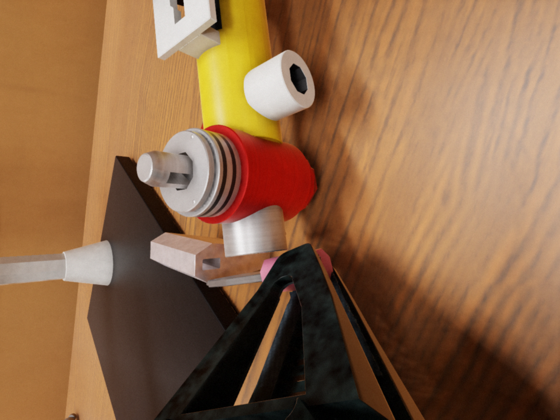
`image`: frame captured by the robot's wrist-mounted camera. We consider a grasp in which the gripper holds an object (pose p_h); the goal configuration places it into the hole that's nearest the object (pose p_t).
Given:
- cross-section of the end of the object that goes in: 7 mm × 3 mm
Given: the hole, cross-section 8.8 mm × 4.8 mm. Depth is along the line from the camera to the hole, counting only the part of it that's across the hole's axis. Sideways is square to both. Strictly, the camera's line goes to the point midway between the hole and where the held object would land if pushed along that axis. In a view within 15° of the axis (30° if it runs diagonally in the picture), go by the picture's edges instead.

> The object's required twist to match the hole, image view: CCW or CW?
CW
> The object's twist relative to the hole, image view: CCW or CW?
CCW
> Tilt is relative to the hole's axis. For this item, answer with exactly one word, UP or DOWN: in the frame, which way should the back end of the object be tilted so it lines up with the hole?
DOWN
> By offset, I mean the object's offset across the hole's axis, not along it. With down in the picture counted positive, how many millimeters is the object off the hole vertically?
9 mm
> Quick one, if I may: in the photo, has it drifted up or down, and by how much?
Down, 9 mm
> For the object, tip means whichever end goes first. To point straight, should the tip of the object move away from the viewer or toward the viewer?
away
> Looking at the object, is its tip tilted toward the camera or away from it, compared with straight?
toward
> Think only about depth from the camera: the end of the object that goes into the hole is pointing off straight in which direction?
Toward the camera
